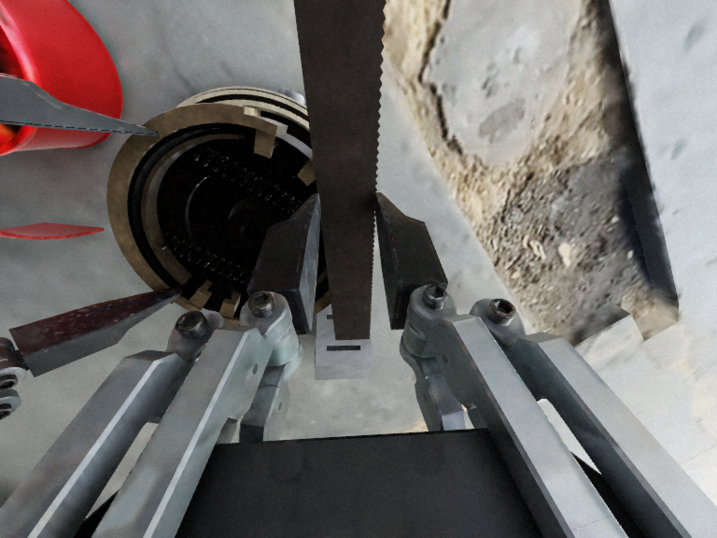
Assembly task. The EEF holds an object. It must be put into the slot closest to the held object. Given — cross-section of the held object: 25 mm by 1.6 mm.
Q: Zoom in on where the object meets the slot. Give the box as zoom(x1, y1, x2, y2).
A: zoom(290, 260, 410, 380)
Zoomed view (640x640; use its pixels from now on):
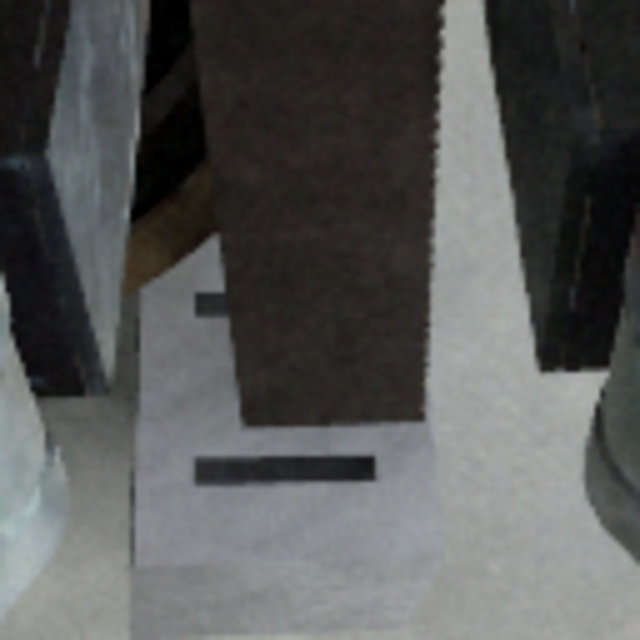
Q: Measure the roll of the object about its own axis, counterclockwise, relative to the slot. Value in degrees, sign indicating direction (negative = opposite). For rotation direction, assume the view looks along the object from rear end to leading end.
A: -2
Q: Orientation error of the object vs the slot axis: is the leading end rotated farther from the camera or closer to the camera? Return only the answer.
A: closer
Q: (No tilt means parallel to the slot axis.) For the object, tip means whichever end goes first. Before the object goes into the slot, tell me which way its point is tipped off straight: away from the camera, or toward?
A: Toward
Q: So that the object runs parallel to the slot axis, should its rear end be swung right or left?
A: right
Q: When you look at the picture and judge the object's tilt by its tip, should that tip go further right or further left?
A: The tip should go further left.
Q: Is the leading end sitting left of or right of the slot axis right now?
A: right
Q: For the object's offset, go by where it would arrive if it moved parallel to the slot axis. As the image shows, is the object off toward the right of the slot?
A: Yes
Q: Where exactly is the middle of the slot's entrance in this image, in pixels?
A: (286, 469)
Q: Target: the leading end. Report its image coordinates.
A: (334, 420)
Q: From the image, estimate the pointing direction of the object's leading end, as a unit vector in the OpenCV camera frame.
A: [0.00, 0.73, 0.69]
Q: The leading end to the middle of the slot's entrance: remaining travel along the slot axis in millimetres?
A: 23.9 mm
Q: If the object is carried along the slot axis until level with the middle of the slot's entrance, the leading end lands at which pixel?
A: (315, 479)
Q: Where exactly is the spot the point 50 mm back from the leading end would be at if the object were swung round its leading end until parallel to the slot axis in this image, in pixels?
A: (389, 248)
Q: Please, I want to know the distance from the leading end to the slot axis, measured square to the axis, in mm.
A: 4.6 mm
